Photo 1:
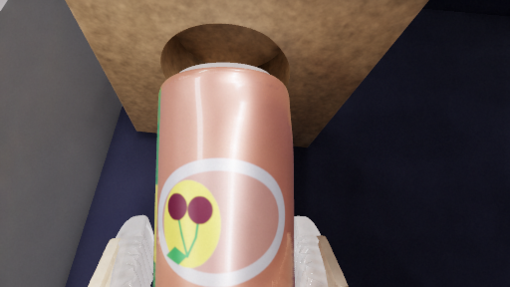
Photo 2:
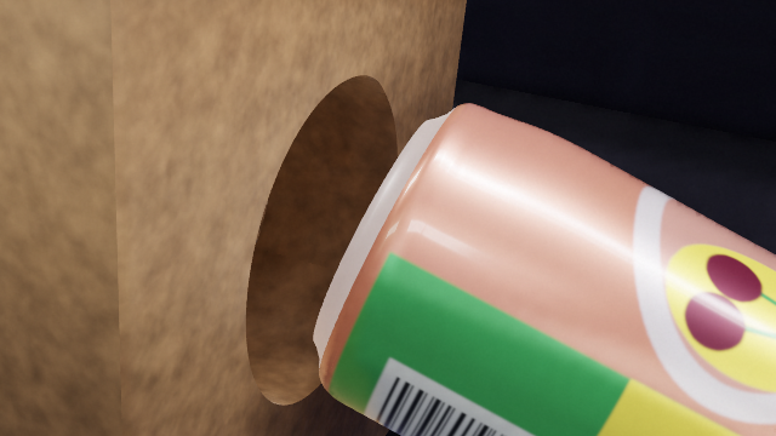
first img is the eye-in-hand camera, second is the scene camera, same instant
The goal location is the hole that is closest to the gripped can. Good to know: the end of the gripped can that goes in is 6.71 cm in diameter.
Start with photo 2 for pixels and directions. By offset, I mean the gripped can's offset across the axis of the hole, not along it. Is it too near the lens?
Yes

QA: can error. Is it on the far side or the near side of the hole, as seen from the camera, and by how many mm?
Near side, 1.7 mm

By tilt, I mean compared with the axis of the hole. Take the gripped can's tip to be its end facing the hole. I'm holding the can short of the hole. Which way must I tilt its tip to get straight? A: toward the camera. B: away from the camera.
B

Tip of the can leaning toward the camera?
Yes

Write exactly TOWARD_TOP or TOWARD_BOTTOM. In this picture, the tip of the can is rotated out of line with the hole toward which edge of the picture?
TOWARD_TOP

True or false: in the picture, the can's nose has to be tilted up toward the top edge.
False

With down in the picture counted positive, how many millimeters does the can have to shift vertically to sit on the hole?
4.3 mm

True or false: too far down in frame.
False
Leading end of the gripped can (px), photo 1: (226,83)
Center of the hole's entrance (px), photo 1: (226,75)
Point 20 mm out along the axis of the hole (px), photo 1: (223,105)
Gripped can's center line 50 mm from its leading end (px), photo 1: (226,179)
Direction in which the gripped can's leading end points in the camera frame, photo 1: [-0.01, -0.99, 0.13]
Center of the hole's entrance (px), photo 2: (333,241)
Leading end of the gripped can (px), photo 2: (373,230)
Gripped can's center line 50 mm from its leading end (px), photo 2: (594,346)
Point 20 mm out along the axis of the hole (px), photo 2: (422,264)
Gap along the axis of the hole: 8.7 mm
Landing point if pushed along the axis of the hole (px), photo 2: (335,220)
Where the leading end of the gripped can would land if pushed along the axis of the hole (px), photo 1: (227,70)
